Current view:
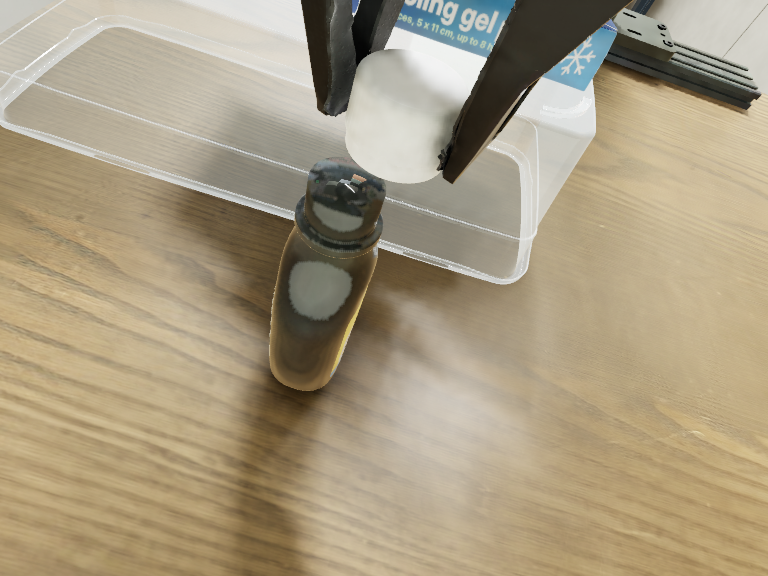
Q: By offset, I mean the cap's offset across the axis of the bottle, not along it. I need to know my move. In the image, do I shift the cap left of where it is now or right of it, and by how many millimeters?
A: Left of it, 10.8 mm
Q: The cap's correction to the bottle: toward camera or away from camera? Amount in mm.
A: Toward camera, 1.9 mm.
